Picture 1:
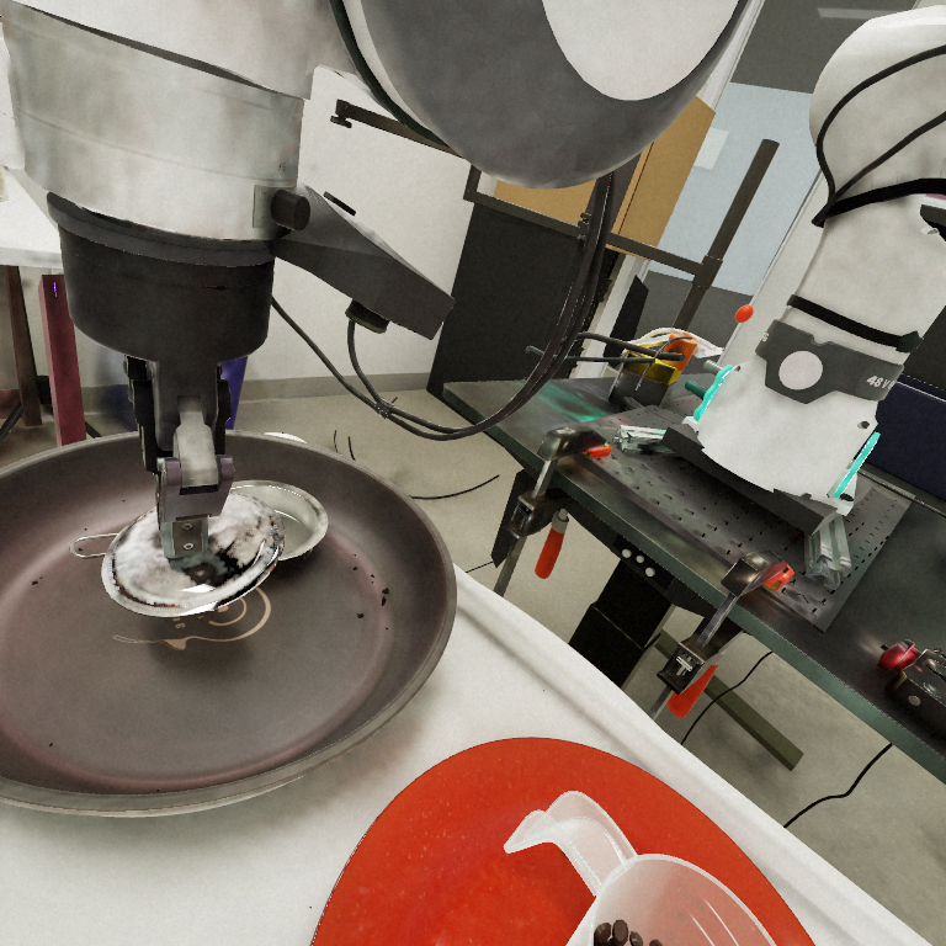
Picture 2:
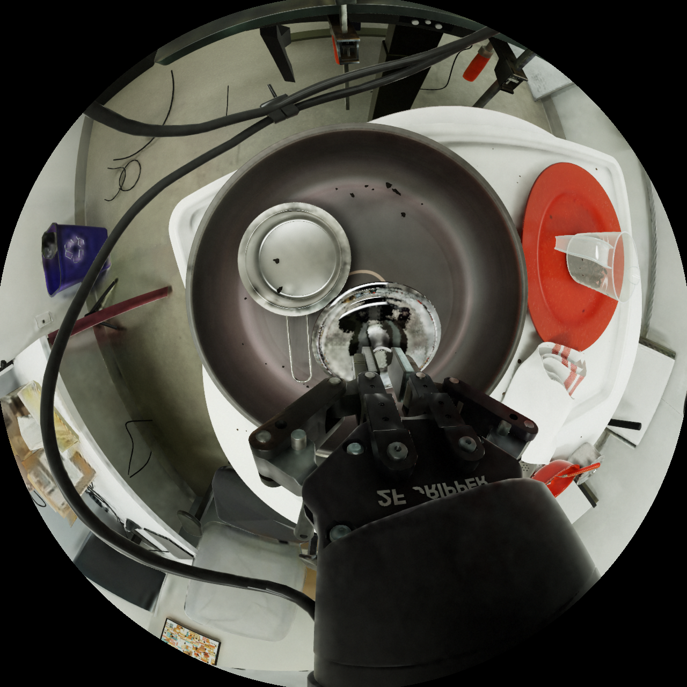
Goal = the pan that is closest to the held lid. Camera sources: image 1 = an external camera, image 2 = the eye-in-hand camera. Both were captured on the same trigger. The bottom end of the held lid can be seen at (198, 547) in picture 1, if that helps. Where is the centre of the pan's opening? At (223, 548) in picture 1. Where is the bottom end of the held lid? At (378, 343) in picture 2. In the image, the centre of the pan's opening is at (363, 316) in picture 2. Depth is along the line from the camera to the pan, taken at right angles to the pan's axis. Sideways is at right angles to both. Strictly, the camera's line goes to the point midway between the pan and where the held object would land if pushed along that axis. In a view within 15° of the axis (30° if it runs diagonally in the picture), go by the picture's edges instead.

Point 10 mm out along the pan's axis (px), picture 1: (224, 536)
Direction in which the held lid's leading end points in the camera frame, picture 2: [-0.03, -0.58, 0.81]
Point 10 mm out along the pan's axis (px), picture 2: (363, 320)
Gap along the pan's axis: 13.7 mm
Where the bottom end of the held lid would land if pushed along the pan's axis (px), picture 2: (376, 337)
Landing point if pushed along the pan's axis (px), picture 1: (198, 564)
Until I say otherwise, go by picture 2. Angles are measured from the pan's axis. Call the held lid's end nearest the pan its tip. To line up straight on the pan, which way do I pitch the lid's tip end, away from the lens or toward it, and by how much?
Away from the lens, 14°
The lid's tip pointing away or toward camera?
toward
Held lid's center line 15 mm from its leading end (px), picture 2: (381, 356)
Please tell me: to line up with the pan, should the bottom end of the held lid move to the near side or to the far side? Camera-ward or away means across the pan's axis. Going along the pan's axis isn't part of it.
Near side
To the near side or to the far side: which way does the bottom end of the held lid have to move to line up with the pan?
Near side
